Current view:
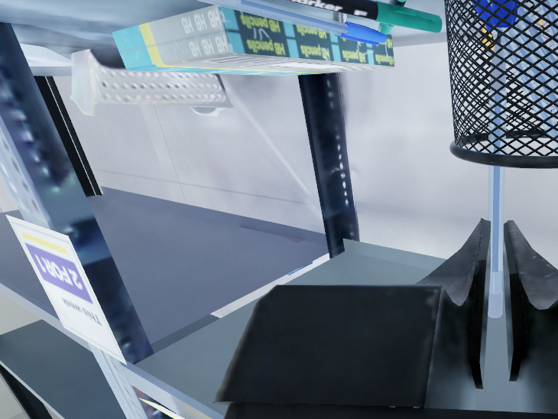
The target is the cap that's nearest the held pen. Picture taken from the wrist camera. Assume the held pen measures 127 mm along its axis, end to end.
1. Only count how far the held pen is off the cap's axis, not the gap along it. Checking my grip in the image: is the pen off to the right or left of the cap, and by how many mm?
Left, 1.9 mm

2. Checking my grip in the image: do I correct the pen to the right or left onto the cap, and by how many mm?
Right, 1.9 mm

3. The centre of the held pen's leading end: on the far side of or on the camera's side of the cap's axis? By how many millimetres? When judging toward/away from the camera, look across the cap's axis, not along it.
Unclear from this view: probably between 7.0 mm to the camera's side and 3.0 mm to the far side. A closer look or another angle would help.

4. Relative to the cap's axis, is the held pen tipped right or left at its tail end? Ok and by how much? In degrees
0.7° left

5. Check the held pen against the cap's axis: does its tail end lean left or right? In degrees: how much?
0.7° left

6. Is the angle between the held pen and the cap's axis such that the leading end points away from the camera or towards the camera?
away

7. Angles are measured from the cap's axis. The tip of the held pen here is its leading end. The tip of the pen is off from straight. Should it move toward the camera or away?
toward

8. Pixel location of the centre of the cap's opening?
[503, 26]

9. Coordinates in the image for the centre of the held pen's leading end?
[498, 29]

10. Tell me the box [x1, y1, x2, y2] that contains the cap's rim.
[494, 24, 512, 27]

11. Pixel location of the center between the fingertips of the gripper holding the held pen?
[495, 218]

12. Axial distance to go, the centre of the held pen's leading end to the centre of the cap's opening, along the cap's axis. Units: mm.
1.4 mm

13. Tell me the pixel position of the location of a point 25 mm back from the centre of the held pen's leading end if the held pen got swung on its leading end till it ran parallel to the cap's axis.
[498, 93]

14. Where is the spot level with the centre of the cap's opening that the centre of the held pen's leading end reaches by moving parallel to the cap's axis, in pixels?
[498, 26]
